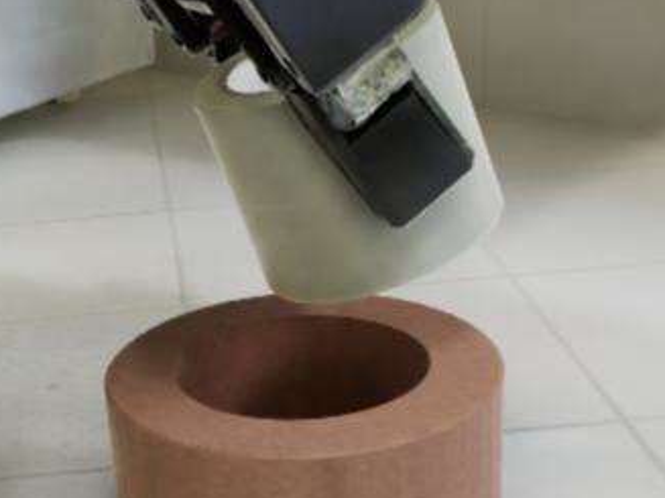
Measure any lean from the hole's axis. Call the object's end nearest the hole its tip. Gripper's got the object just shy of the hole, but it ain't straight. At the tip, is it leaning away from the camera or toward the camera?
Away

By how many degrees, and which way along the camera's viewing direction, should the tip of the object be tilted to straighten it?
4° toward the camera

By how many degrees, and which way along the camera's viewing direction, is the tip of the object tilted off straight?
4° away from the camera

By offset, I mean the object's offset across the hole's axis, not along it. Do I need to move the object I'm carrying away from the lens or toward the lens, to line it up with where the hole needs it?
I need to move it toward the lens.

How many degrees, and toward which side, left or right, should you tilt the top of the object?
17 degrees, right

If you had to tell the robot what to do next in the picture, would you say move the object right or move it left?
I'd say move it left.

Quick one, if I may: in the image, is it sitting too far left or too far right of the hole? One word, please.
right

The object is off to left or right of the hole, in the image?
Right
